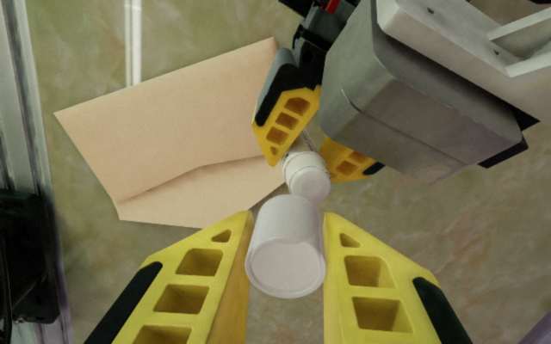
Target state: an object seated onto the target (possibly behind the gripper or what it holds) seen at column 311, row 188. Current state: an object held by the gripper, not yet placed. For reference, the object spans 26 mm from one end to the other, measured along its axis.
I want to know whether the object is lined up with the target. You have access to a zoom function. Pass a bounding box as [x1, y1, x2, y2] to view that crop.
[190, 130, 350, 290]
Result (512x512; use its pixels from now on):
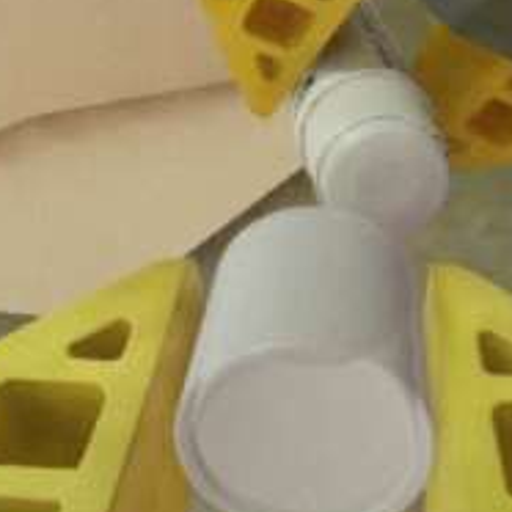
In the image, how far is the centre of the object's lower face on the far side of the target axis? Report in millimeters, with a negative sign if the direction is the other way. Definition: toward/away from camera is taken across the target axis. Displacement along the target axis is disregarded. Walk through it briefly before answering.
Leading end at (315, 292), target at (386, 187)
Gap along the axis ≈ 27.9 mm
Pushed straight on, it lands at (299, 186)
Its miss has a component of 21.5 px towards the camera
Scale that way ≈ 5.57 px/mm
Offset = 21.5 / 5.57 = 3.9 mm
Answer: -3.9
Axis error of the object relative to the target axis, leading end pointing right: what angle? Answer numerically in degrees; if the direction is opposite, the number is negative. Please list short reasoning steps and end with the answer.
Leading end at (315, 292)
20 mm back along its center line: (306, 404)
If it were straight, that would be at (331, 405)
The difference has a component of 24.4 px left
At about 9.5 px/mm, that's 24.4 / 9.5 = 2.6 mm
Its back end leans asin(2.6 / 20) = 7° that way, so its leading end points right
Answer: 7
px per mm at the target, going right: 6.4
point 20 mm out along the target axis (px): (410, 258)
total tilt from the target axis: 8°
